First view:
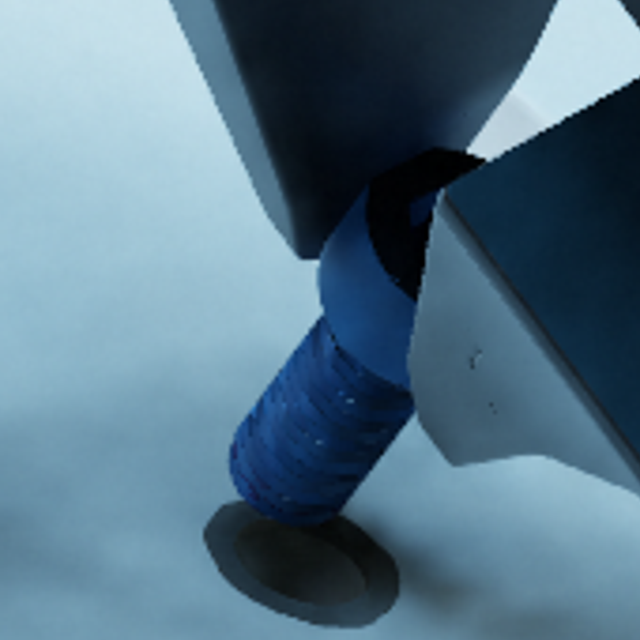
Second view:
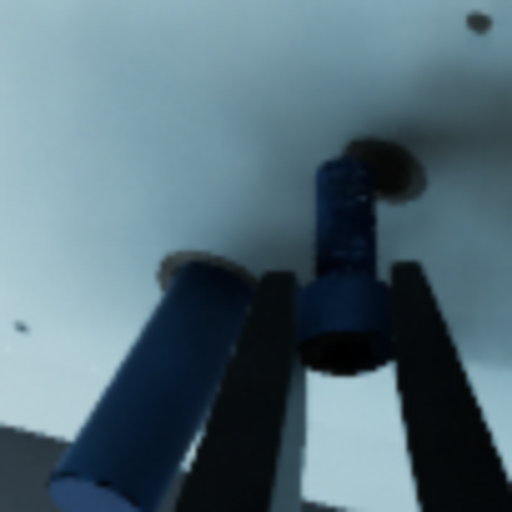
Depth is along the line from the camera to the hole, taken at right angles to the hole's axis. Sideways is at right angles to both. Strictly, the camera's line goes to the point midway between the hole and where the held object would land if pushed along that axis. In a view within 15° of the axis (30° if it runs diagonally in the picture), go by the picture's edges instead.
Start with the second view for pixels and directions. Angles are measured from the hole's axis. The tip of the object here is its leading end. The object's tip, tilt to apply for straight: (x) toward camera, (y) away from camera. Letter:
y
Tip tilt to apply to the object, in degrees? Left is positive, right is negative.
-22°
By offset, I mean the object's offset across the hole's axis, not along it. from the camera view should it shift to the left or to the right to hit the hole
to the right
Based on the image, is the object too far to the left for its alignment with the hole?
Yes
